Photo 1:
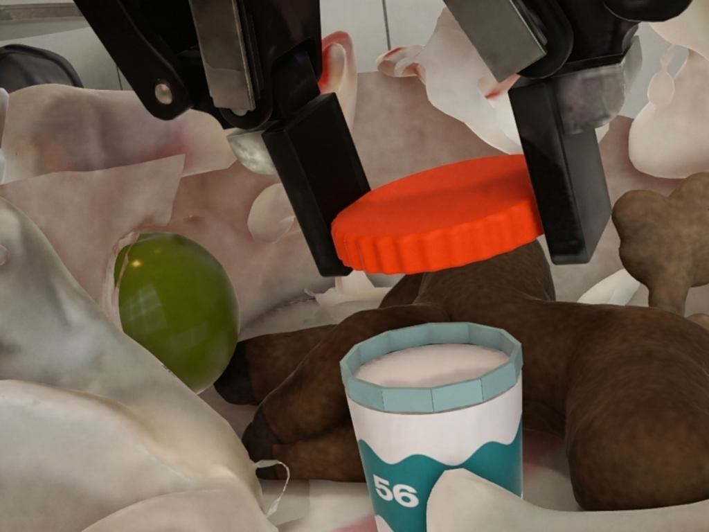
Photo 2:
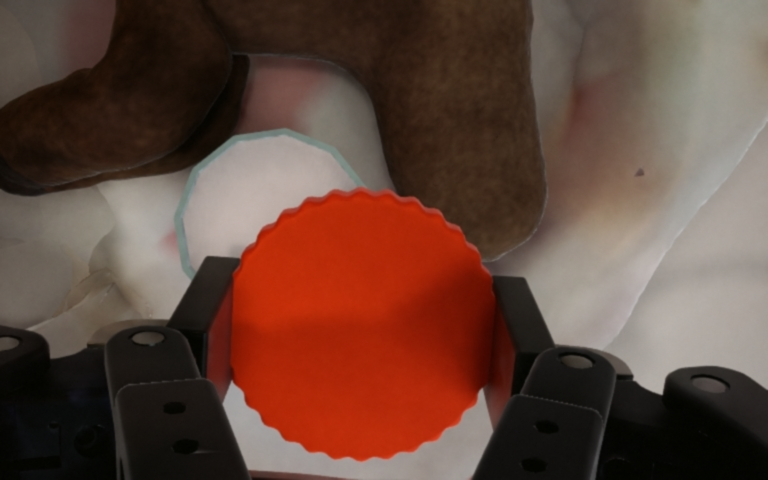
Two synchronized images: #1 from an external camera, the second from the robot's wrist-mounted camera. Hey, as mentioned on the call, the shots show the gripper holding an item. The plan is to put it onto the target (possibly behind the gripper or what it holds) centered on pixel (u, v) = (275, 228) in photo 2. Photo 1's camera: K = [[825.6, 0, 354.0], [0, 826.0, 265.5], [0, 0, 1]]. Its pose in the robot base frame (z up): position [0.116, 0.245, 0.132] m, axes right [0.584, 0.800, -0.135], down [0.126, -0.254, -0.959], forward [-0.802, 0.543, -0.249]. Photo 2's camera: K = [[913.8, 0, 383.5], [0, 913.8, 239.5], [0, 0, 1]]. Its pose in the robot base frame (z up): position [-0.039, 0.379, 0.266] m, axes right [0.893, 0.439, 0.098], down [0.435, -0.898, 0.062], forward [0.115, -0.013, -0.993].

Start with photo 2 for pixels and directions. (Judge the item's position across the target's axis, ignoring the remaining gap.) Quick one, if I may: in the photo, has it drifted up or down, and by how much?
Down, 15.8 mm
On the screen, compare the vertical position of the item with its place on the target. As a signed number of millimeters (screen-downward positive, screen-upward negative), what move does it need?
-15.8 mm
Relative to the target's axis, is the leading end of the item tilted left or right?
right
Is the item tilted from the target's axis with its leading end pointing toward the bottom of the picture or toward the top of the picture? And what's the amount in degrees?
7° up
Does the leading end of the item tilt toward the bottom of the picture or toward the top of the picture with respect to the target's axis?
up
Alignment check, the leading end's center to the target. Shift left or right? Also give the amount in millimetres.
17.0 mm left
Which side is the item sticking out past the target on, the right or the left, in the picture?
right
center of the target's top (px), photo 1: (429, 352)
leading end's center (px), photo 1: (454, 226)
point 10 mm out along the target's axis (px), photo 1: (424, 315)
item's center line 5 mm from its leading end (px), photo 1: (449, 204)
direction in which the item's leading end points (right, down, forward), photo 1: [0.27, 0.91, 0.31]
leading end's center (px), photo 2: (361, 320)
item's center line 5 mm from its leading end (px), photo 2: (361, 327)
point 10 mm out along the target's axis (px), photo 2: (274, 231)
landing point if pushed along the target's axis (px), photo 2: (349, 296)
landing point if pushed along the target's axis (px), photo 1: (471, 382)
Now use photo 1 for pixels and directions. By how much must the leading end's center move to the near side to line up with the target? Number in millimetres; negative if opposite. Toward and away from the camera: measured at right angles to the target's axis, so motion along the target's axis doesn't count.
-21.3
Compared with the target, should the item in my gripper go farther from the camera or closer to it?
It should go farther from the camera.
